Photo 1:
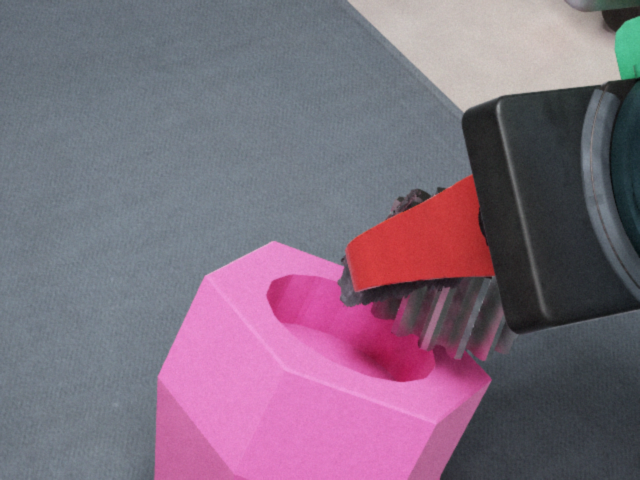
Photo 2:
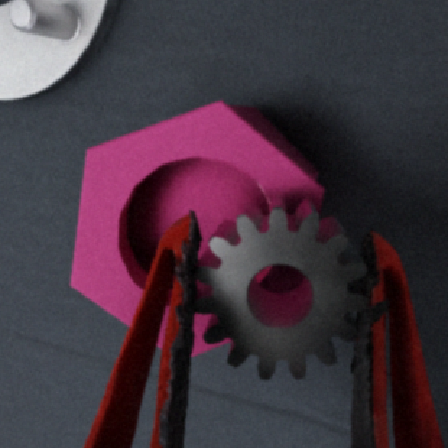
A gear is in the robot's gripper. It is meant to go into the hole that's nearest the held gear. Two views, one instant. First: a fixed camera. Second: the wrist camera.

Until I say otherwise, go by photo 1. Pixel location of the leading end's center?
(441, 313)
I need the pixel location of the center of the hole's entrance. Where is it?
(351, 326)
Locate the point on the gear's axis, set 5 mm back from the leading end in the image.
(447, 297)
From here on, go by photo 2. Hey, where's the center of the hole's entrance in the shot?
(199, 236)
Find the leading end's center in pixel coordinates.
(279, 268)
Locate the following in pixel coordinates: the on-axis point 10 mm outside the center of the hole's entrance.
(199, 245)
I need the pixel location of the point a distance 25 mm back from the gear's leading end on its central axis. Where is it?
(280, 296)
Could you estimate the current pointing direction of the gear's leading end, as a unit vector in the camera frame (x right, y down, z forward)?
[0.03, -0.14, 0.99]
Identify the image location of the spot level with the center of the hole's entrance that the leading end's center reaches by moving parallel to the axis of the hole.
(275, 260)
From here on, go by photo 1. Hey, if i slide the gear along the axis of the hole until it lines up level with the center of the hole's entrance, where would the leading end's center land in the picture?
(427, 339)
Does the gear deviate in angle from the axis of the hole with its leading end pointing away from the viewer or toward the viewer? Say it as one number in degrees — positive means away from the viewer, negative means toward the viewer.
6
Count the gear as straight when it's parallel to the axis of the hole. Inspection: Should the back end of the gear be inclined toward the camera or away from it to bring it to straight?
The back end should be inclined 6° away from the camera.
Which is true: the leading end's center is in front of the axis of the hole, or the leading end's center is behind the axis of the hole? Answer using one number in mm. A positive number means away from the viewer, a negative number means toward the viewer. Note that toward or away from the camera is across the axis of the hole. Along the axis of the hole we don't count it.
14.9
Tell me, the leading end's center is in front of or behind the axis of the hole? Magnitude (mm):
Behind, 14.9 mm
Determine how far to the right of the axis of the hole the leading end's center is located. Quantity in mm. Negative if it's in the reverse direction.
18.9
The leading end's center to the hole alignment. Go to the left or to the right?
Left
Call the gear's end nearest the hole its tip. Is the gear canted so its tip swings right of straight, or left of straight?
Right
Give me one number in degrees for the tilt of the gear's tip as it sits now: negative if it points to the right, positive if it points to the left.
-6°
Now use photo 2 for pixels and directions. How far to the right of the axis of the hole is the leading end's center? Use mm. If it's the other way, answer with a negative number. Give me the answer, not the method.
20.0
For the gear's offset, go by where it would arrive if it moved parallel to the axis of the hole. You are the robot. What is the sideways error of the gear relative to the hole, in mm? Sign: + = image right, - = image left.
+20.0 mm
